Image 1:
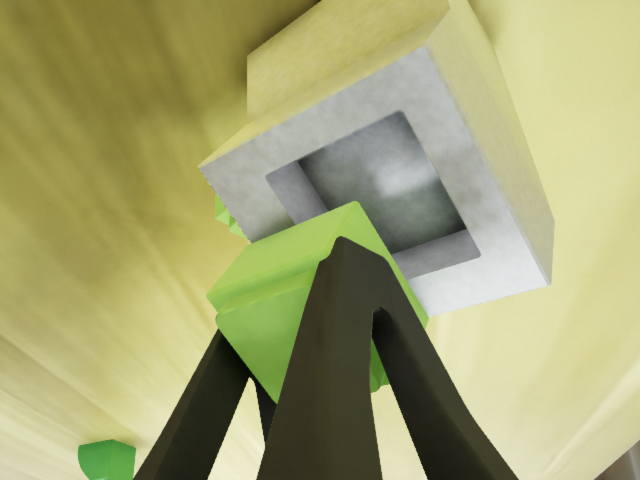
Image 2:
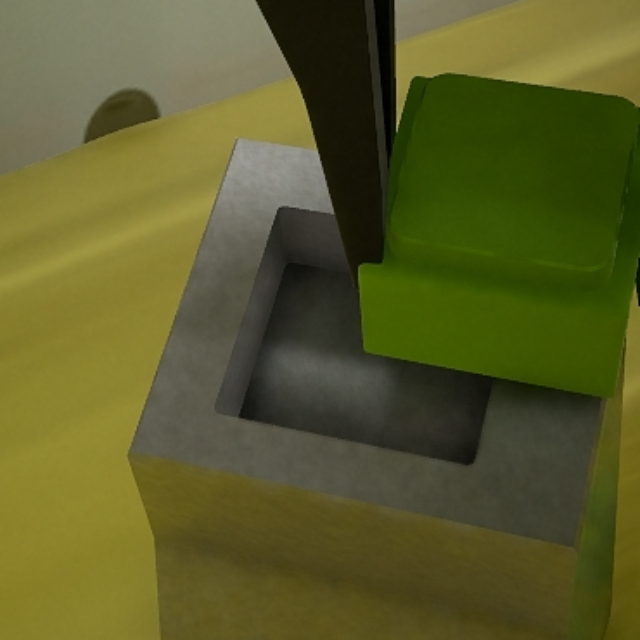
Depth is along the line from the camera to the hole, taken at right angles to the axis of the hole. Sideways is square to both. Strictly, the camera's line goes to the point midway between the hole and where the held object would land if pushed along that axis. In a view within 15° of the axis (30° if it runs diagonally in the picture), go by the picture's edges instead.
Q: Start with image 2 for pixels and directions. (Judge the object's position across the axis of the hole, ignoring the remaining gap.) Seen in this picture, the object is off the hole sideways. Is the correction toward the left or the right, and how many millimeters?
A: Toward the left, 18 mm
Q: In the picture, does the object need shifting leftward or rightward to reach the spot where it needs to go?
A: It needs shifting leftward.
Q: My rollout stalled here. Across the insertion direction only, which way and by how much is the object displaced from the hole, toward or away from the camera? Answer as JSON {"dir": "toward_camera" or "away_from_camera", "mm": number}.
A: {"dir": "away_from_camera", "mm": 8}
